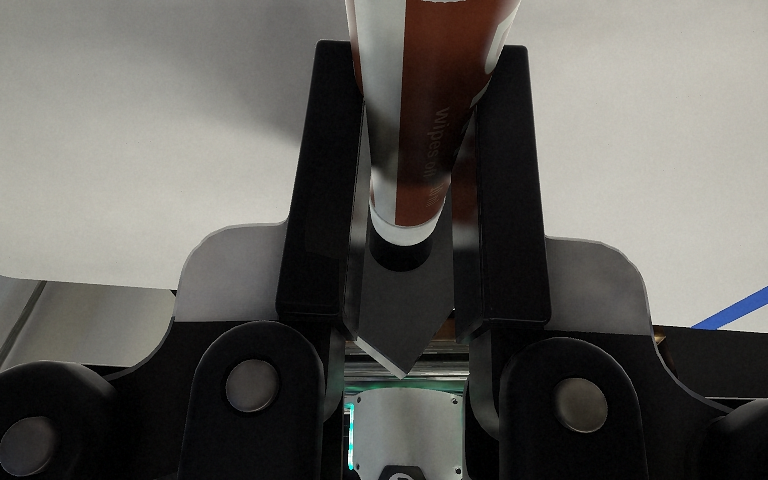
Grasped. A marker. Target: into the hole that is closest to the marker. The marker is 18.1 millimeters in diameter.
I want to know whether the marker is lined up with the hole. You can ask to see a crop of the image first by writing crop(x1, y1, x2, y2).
crop(260, 0, 620, 360)
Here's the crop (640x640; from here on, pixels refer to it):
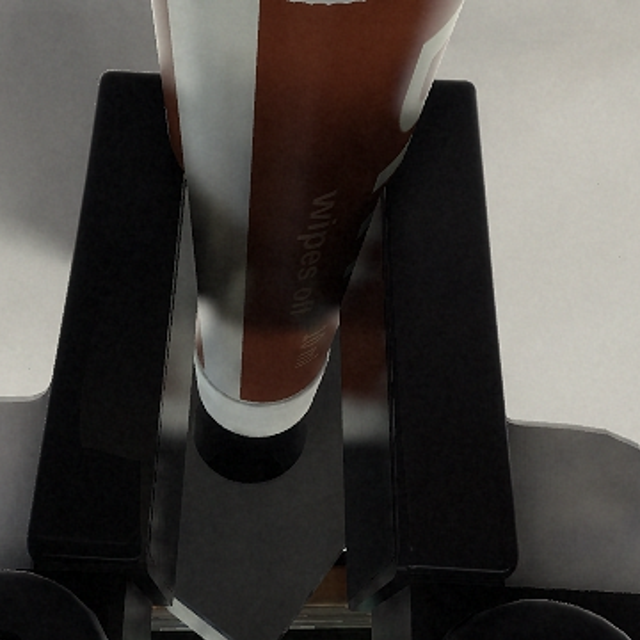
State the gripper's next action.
Tilt the marker's back end 6.2 deg away from the camera, pivoting on its leading end. Shift the marker 3.6 mm towards the camera. Then slide it straight in.
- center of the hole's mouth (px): (249, 427)
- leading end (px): (256, 380)
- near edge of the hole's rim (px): (243, 483)
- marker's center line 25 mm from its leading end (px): (264, 318)
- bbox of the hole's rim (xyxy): [192, 375, 307, 483]
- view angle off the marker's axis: 17.5 deg
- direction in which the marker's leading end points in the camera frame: [0.01, 0.24, 0.97]
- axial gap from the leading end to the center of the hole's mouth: 11.7 mm
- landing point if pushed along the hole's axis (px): (253, 408)
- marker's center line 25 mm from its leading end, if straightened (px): (265, 297)
